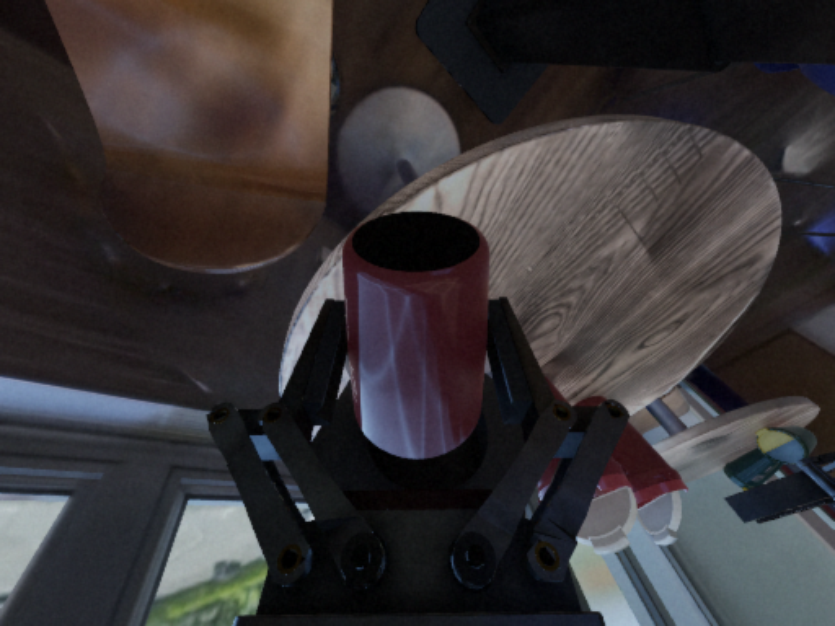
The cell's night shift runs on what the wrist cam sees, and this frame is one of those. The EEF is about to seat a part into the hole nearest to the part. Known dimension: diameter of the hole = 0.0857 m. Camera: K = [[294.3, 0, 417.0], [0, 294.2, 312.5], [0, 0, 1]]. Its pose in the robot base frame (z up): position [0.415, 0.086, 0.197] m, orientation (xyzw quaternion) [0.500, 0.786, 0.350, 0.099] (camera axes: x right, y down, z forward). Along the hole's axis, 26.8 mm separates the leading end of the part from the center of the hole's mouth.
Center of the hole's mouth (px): [426, 425]
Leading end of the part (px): [417, 393]
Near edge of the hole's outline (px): [420, 492]
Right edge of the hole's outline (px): [488, 433]
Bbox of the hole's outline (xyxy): [365, 376, 488, 493]
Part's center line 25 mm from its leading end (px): [417, 370]
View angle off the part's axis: 33 degrees
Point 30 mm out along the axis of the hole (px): [429, 401]
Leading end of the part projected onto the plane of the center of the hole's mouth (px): [415, 415]
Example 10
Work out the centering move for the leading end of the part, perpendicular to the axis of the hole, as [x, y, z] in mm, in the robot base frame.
[-2.7, 5.5, 8.9]
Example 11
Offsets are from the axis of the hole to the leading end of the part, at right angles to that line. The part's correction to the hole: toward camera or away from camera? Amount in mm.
Toward camera, 6.6 mm.
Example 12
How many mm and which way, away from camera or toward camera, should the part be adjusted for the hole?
6.6 mm toward the camera.
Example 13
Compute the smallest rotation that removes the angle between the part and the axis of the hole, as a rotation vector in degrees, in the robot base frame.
[0, 0, -3]
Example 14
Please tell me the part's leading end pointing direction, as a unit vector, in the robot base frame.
[0.87, 0.50, 0.00]
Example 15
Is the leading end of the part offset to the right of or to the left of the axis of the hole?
Left
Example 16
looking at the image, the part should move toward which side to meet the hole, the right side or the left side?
the right side
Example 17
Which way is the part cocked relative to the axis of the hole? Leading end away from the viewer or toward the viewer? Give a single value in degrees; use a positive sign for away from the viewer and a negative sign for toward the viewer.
1
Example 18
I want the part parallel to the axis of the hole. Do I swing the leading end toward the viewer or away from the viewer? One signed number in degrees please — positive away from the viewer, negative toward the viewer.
-1
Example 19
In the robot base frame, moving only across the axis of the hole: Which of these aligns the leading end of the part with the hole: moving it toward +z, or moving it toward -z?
+z
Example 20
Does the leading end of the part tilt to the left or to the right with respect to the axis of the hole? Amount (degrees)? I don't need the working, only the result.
Right, 3 degrees
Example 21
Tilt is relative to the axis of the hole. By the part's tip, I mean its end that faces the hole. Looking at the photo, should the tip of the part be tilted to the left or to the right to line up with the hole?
To the left.
